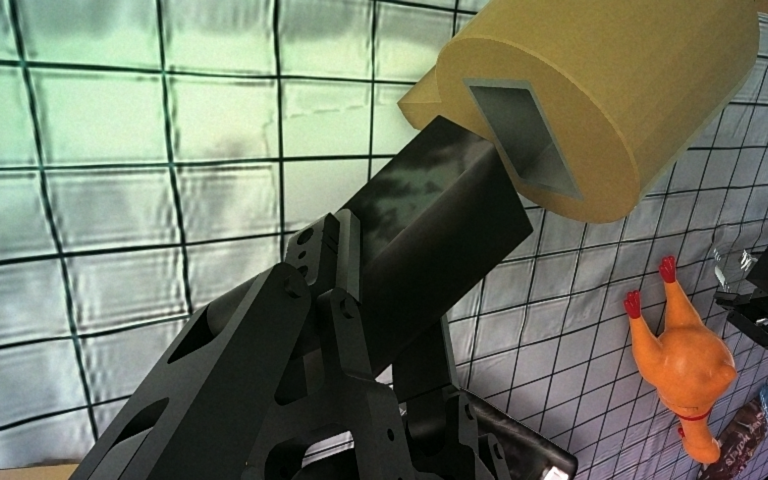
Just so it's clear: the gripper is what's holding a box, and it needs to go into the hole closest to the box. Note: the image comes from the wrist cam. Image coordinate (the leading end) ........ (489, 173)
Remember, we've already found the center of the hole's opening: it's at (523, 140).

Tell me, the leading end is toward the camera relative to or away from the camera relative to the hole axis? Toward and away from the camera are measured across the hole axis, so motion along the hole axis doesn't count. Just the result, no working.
Toward
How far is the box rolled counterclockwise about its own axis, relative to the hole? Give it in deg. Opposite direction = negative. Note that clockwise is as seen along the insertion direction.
-10
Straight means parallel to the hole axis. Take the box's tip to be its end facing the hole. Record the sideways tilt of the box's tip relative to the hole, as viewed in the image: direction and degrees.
Right, 3°
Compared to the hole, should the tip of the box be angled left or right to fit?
Left.
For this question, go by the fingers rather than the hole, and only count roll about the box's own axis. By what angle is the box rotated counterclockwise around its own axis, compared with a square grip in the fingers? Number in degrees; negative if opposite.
-10
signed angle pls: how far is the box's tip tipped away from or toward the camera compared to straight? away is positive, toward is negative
-5°
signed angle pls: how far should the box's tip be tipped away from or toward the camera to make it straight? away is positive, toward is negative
+5°
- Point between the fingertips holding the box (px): (377, 281)
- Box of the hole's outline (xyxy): [468, 85, 578, 194]
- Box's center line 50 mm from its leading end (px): (387, 269)
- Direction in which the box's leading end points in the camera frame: [0.73, -0.68, 0.01]
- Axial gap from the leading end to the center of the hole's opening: 21.2 mm
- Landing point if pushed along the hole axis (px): (528, 132)
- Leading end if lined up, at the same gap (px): (485, 179)
